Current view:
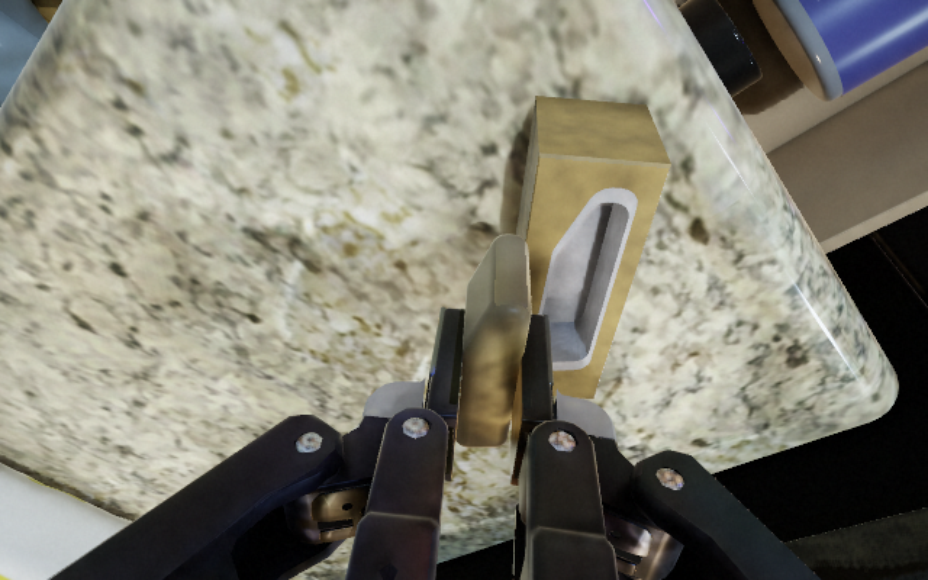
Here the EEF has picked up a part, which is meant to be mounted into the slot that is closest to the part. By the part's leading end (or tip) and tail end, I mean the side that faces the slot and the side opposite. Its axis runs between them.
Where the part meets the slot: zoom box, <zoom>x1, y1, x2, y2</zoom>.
<zoom>300, 50, 710, 460</zoom>
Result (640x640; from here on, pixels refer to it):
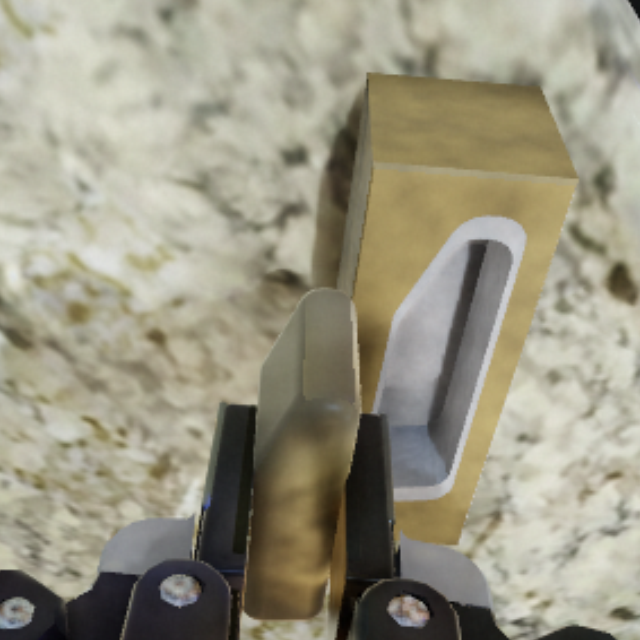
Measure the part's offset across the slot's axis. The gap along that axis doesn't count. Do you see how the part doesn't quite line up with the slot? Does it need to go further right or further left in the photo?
It needs to go further right.
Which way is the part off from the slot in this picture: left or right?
left
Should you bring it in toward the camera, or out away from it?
In toward the camera
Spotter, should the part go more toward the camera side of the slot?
Yes
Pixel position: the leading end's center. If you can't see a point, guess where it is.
(295, 407)
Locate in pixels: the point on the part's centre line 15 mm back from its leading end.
(292, 472)
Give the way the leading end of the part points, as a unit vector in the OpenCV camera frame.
[0.07, -0.66, 0.74]
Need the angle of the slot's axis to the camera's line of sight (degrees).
42
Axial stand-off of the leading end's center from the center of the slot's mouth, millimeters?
1.9 mm
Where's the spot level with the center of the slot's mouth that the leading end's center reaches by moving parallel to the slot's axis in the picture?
(296, 400)
